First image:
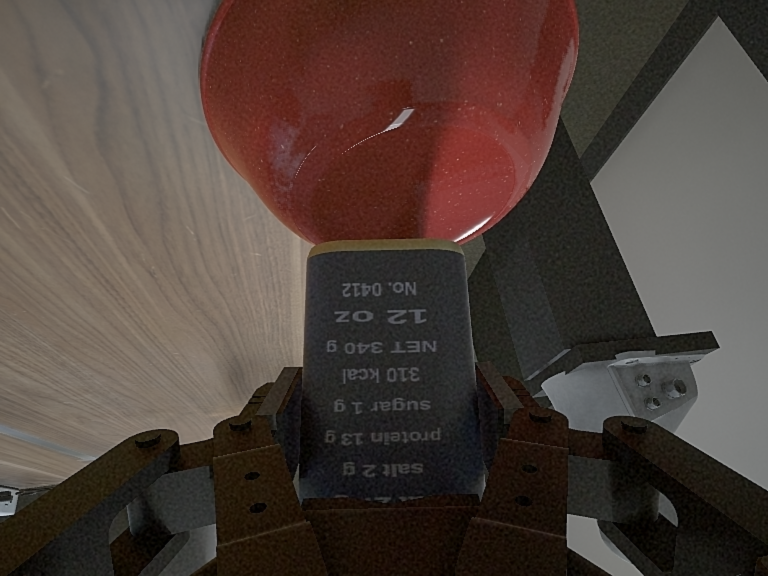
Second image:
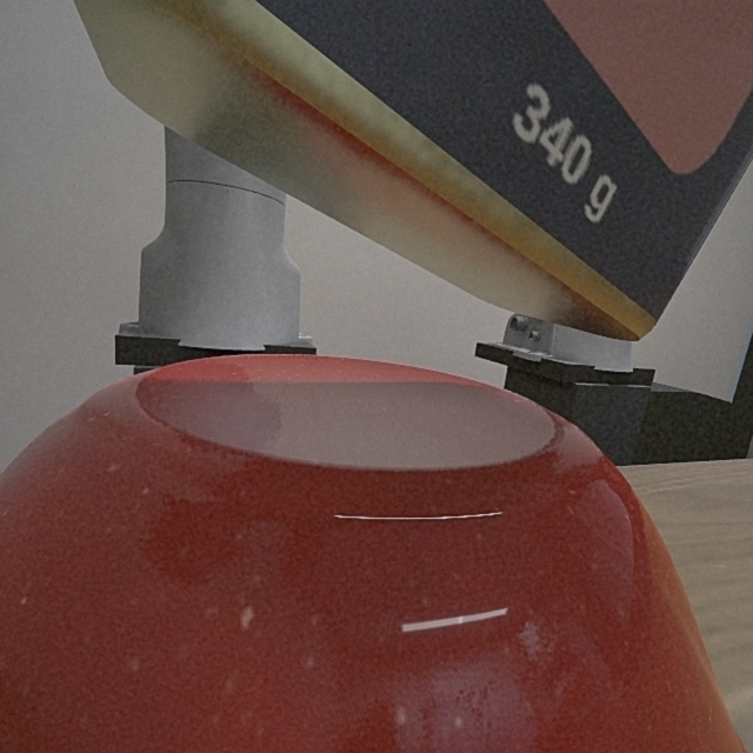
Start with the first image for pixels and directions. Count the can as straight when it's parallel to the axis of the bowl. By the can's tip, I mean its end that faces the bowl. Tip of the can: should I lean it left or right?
Left.
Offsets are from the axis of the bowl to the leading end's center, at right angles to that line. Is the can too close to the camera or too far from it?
Too close
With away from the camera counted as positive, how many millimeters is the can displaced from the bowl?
-2.3 mm
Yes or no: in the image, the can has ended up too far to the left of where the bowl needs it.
Yes
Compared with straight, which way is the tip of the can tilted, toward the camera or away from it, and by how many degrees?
Toward the camera, 15°
